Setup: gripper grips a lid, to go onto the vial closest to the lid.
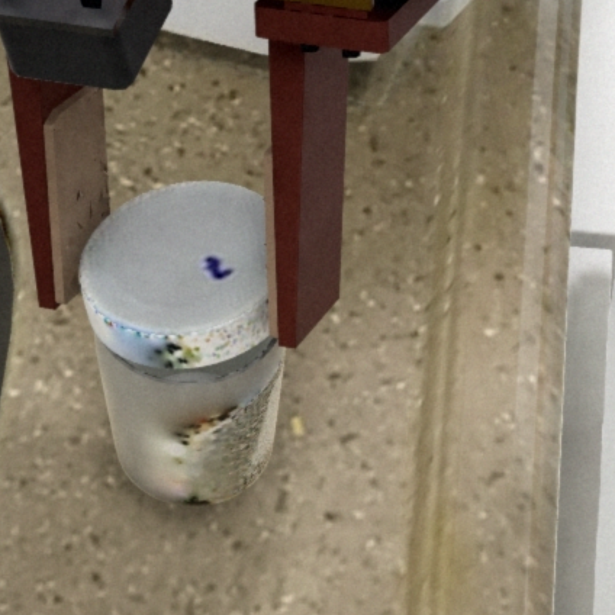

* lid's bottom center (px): [193, 290]
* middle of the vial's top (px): [189, 302]
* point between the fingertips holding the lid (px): [189, 298]
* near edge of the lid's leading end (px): [193, 369]
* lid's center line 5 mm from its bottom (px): [189, 272]
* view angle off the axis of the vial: 35°
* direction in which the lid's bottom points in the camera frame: [0.14, 0.68, 0.72]
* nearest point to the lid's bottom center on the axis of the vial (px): [189, 287]
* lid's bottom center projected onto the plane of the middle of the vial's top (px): [194, 305]
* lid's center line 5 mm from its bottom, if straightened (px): [193, 275]
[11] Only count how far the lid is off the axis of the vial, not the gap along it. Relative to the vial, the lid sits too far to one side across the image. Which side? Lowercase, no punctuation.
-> right
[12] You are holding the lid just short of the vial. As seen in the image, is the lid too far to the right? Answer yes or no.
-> Yes
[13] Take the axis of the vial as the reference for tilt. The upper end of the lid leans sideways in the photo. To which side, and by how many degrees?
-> Left, 9°
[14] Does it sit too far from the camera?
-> No.
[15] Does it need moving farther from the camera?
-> Yes.
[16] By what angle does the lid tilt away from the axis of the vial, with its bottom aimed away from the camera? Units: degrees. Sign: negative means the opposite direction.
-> -10
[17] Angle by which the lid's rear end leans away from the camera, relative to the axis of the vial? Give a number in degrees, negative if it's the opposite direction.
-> 10
